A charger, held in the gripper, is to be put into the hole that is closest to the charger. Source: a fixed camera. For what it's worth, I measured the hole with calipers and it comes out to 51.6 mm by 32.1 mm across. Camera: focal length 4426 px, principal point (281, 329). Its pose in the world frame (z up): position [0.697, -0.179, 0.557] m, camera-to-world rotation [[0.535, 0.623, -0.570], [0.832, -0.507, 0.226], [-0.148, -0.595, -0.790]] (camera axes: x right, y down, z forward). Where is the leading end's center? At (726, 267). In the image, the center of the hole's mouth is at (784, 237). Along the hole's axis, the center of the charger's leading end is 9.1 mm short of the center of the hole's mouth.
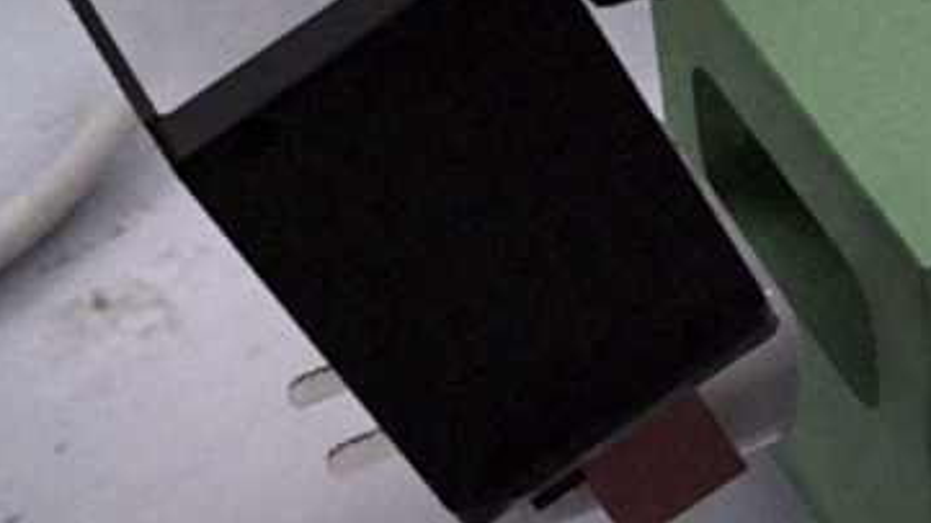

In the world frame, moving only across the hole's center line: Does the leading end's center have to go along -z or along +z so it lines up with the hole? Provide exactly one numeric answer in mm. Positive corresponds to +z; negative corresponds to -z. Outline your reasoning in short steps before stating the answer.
Move down in the image ≈ -0.4 mm, along [0.81, -0.10, -0.58]
Move farther from the camera ≈ -0.6 mm, along [-0.57, 0.07, -0.82]
z: -0.4 × -0.58 + -0.6 × -0.82 = 0.7 mm
Answer: 0.7
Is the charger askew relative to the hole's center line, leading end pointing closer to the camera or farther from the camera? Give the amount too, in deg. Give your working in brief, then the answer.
If it were straight, the charger would be seen about 76° from end-on
It's seen about 72° from end-on
Its back end leans 76 - 72 = 4° closer to the camera, so its leading end points farther from the camera
Answer: Farther, 4°
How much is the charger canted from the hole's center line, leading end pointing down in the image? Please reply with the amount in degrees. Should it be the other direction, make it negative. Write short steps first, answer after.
Leading end at (726, 267)
50 mm back along its center line: (402, 396)
If it were straight, that would be at (406, 420)
The difference has a component of 23.4 px up in the image
At about 7.3 px/mm, that's 23.4 / 7.3 = 3.2 mm
Its back end leans asin(3.2 / 50) = 4° that way, so its leading end points down in the image
Answer: 4
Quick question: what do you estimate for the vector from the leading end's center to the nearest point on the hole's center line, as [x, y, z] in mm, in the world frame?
[0.0, 0.0, 0.7]
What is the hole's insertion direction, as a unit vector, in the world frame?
[0.13, 0.99, 0.00]
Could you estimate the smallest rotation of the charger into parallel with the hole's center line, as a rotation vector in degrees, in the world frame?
[6, -1, 1]
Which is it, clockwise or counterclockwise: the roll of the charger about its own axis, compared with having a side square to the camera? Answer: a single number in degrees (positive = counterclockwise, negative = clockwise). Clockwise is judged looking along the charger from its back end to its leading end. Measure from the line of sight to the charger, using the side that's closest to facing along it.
34
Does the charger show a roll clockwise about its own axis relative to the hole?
Yes
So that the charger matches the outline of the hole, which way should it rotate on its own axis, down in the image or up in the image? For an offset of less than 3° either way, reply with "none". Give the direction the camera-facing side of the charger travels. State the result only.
none
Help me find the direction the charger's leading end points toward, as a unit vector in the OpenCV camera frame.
[0.91, -0.36, 0.22]
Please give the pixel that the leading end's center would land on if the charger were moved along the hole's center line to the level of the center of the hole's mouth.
(784, 240)
